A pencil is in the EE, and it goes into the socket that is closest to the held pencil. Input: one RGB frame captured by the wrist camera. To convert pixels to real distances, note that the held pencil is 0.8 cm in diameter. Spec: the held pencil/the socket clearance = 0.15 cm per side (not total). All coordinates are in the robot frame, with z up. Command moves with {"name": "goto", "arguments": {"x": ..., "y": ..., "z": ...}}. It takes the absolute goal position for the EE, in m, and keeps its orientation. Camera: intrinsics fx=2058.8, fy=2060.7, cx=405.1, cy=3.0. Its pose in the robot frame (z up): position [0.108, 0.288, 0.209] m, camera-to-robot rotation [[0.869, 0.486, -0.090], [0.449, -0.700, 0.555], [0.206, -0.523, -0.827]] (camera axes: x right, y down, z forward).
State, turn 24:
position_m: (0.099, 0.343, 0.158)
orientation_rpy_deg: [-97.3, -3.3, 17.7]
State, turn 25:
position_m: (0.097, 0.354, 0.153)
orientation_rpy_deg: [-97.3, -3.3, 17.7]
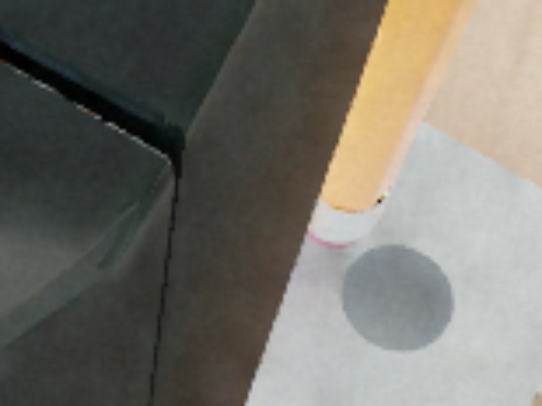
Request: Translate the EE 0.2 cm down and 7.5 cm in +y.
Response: {"name": "goto", "arguments": {"x": 0.097, "y": 0.429, "z": 0.151}}
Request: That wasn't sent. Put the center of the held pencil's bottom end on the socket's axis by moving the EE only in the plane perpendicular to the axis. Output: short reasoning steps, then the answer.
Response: Now at (0.097, 0.354, 0.153)
Move by (0.009, -0.003, 0.000)
x: 0.097 + 0.009 = 0.106
y: 0.354 - 0.003 = 0.351
z: 0.153 + 0.000 = 0.153
=> {"name": "goto", "arguments": {"x": 0.106, "y": 0.351, "z": 0.153}}
